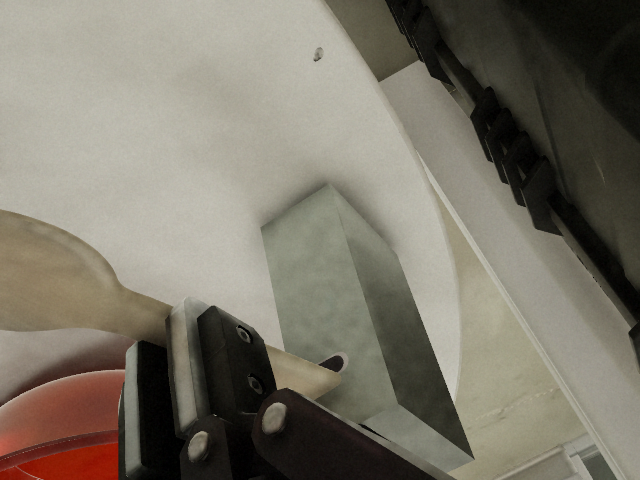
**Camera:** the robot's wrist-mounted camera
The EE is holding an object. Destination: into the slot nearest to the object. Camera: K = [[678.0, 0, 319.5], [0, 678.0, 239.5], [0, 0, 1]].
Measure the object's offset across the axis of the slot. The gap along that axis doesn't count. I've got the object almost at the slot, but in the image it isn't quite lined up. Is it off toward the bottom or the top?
bottom
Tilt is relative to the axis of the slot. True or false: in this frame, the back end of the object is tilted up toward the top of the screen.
False
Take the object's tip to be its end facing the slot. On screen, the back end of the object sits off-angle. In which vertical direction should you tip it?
Up
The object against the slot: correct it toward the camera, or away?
away
